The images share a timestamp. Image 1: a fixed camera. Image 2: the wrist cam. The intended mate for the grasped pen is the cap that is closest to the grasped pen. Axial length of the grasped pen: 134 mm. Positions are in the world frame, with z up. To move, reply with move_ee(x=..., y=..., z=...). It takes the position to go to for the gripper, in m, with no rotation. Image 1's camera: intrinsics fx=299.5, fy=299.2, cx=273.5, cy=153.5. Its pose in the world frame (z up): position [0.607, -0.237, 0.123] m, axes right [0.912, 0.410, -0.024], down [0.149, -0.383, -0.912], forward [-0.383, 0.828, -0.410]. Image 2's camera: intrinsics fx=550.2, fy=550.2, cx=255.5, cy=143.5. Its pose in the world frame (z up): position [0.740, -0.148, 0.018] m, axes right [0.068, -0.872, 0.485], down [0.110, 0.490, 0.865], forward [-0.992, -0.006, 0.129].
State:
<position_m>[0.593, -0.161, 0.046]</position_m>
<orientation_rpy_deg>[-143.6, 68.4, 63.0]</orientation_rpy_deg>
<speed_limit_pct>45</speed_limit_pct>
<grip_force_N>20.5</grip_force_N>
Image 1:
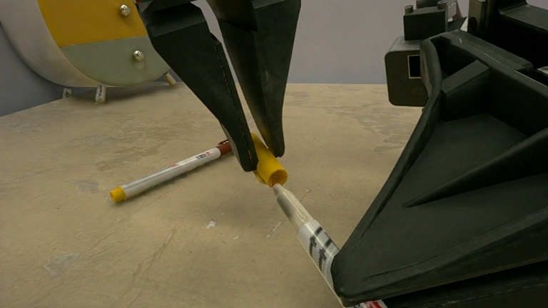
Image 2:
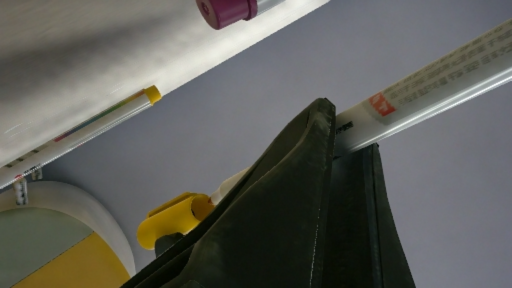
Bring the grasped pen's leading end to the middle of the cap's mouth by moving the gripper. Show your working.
Now at [0.593, -0.161, 0.046]
Move by [0.001, 0.003, 0.001]
x: 0.593 + 0.001 = 0.594
y: -0.161 + 0.003 = -0.158
z: 0.046 + 0.001 = 0.047
So: move_ee(x=0.594, y=-0.158, z=0.047)
